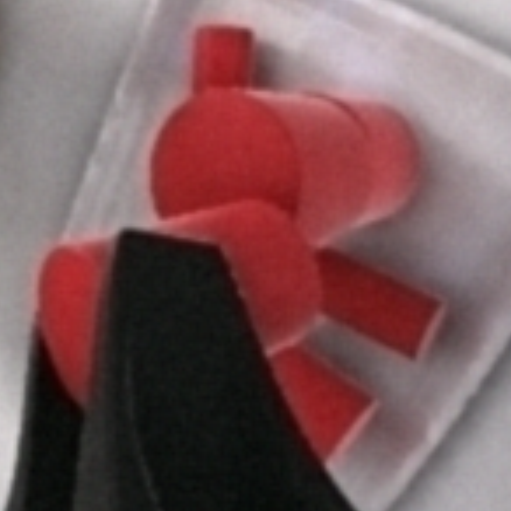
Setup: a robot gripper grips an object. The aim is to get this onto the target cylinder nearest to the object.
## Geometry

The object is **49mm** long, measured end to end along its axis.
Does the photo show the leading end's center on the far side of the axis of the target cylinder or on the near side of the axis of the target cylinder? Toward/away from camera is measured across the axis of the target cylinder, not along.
Near side
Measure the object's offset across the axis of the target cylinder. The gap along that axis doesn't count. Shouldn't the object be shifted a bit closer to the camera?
No
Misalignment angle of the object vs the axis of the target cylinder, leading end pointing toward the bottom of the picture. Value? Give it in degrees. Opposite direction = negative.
-3
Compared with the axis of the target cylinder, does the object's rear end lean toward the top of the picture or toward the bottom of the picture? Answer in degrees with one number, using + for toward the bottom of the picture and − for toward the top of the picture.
3
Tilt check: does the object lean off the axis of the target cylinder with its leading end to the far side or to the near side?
Near side
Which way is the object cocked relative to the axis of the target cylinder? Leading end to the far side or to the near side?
Near side
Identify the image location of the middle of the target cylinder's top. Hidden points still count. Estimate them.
[218, 179]
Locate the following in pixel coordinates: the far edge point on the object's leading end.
[214, 279]
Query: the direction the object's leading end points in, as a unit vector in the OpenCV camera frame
[0.74, -0.12, 0.67]
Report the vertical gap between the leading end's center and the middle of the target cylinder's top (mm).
5.4 mm
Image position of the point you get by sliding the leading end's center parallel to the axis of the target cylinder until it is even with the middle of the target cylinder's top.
[274, 270]
